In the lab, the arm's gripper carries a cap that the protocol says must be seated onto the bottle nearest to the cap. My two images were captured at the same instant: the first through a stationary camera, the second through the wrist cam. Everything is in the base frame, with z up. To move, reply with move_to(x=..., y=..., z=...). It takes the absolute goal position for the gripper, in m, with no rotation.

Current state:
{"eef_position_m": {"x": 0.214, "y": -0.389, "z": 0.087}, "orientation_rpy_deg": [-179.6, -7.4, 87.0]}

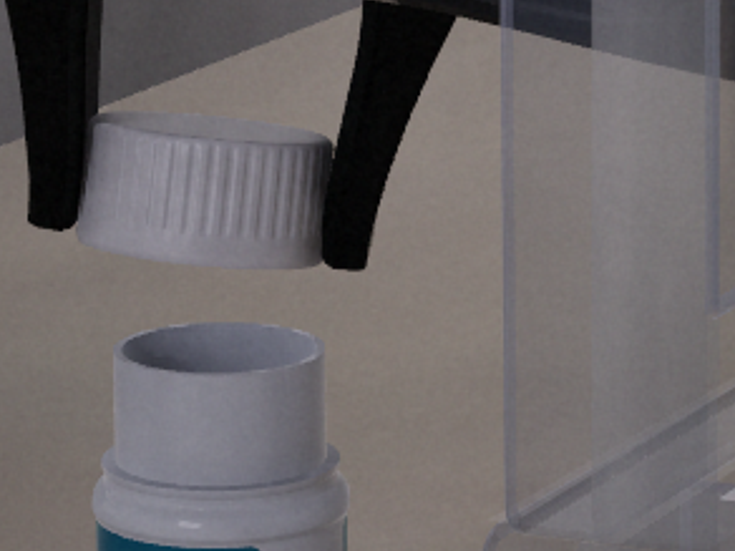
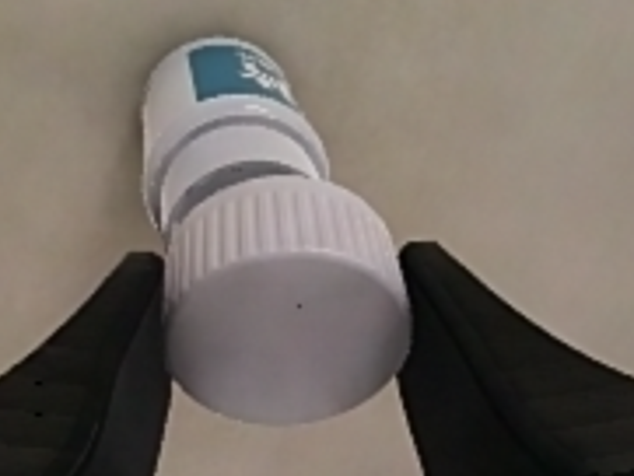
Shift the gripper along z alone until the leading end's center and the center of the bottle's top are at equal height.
move_to(x=0.214, y=-0.389, z=0.072)
